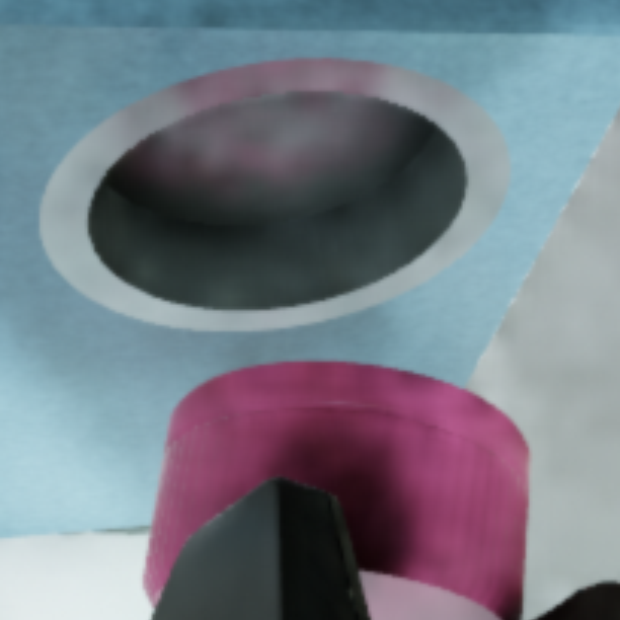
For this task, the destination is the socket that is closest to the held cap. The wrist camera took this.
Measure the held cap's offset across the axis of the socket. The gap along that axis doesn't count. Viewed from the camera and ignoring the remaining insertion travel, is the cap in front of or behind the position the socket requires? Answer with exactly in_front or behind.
behind
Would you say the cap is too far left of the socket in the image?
No
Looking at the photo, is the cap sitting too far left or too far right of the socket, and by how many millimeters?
Too far right, 2.4 mm
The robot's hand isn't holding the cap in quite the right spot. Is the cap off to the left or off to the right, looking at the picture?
It's off to the right.
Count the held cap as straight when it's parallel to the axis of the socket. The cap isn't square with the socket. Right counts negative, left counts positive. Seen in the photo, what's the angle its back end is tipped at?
15°
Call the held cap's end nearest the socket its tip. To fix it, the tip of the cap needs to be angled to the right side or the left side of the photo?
It needs to be angled to the left side.
